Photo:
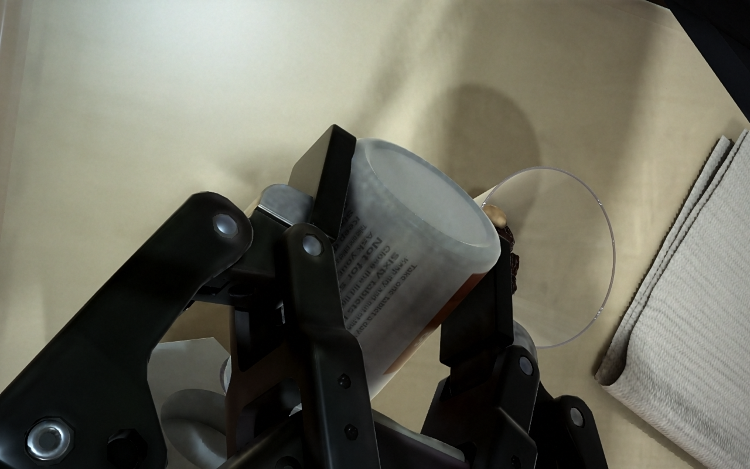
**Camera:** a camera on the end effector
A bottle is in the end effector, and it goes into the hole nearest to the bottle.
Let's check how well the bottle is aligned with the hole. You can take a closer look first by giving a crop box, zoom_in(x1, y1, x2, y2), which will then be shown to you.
zoom_in(0, 39, 430, 469)
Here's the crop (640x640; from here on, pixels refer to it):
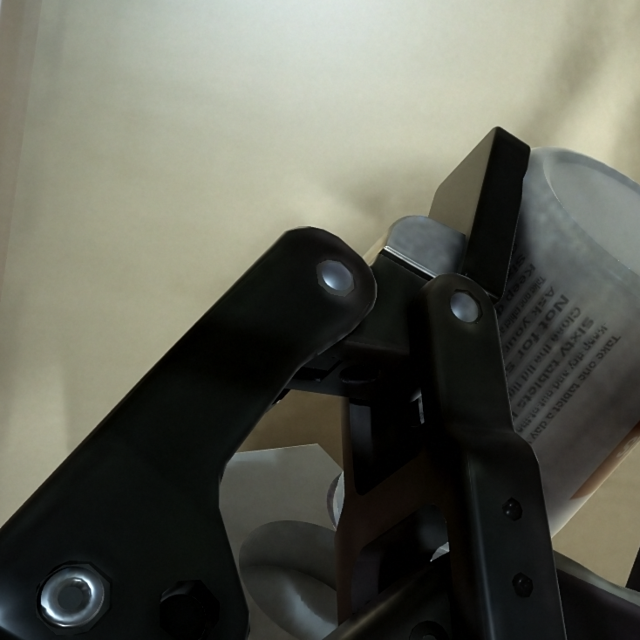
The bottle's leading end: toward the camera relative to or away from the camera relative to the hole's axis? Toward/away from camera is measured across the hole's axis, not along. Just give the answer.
away
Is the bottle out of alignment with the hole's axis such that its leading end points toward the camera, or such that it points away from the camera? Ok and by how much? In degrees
away, 12°
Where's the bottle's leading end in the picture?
(405, 526)
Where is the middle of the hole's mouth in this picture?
(326, 583)
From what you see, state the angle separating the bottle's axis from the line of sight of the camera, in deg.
49°
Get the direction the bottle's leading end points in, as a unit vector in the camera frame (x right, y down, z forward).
[-0.56, 0.72, 0.41]
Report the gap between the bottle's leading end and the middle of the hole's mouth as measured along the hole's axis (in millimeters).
20.7 mm
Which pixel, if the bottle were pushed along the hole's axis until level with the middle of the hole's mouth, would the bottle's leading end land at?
(359, 597)
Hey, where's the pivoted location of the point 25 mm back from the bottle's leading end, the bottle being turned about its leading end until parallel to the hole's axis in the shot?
(464, 436)
